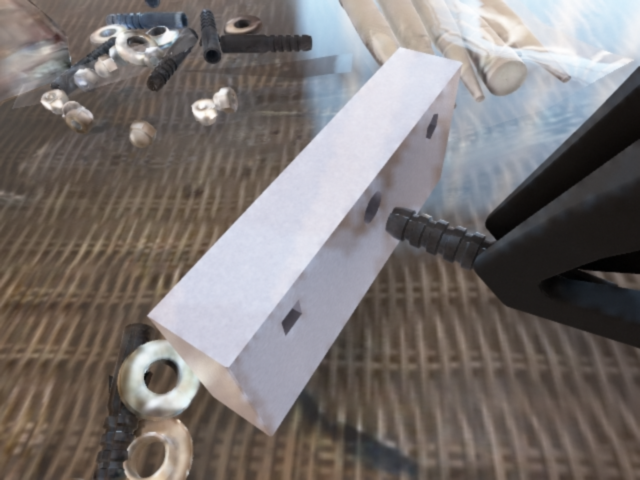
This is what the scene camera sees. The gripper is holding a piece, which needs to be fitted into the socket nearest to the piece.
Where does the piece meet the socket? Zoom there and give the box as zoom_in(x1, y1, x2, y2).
zoom_in(300, 130, 500, 330)
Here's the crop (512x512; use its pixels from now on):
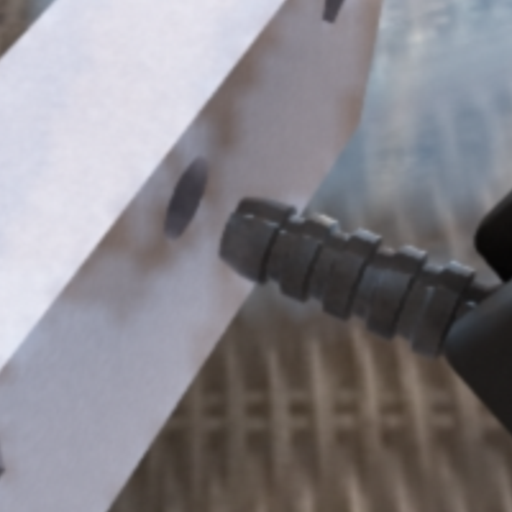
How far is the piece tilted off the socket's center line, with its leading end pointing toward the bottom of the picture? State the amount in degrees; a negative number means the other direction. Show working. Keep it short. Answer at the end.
Leading end at (232, 227)
20 mm back along its center line: (418, 301)
If it were straight, that would be at (417, 303)
The difference has a component of 2.2 px toward the top of the picture
At about 10.35 px/mm, that's 2.2 / 10.35 = 0.2 mm
Its tail end leans asin(0.2 / 20) = 1° that way, so its leading end points toward the bottom of the picture
=> 1
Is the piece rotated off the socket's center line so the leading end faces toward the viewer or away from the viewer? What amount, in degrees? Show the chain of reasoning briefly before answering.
If it were straight, the piece would be seen about 75° from end-on
It's seen about 74° from end-on
Its tail end leans 75 - 74 = 1° toward the viewer, so its leading end points away from the viewer
=> Away, 1 deg
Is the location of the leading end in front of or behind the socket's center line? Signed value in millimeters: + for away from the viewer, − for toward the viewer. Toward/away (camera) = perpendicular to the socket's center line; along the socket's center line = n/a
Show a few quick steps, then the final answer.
Leading end at (232, 227), socket at (186, 198)
Gap along the axis ≈ 7.2 mm
Pushed straight in, it lands at (171, 203)
Its miss has a component of 12.9 px toward the viewer
Scale that way ≈ 2.9 px/mm
Offset = 12.9 / 2.9 = 4.4 mm
=> -4.4
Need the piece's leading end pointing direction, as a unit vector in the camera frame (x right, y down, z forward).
[-0.84, -0.38, 0.39]
